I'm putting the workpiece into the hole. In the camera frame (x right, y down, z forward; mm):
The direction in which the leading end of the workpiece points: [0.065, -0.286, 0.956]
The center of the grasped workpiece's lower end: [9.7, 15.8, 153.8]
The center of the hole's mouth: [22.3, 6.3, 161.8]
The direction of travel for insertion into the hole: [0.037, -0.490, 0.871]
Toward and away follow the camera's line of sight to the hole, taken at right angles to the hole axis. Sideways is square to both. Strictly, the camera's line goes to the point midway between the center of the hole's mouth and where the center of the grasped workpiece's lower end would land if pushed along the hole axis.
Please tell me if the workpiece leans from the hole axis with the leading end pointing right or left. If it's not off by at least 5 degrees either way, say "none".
none
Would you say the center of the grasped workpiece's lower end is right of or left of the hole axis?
left
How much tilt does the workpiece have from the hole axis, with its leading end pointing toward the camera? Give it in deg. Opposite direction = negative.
-13
